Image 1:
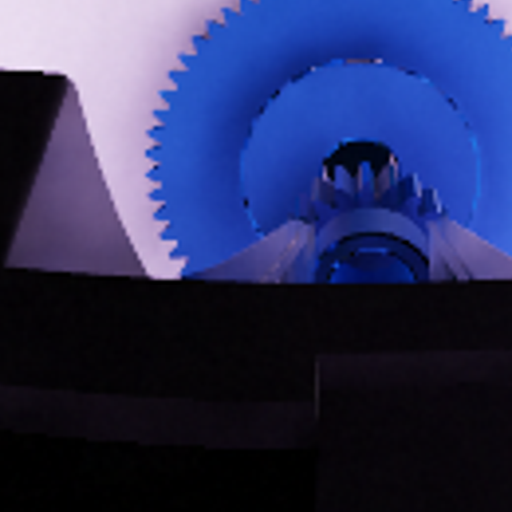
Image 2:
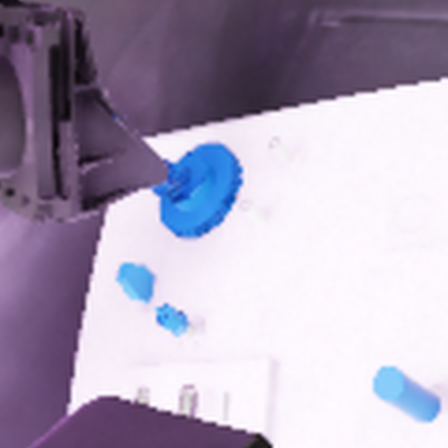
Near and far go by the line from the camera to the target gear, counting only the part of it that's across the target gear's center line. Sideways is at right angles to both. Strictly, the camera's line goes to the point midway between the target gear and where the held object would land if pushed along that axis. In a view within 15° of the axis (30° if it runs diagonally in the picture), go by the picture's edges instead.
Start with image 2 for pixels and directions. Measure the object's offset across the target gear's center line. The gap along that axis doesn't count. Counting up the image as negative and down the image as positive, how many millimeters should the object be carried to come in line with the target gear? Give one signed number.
-7.6 mm
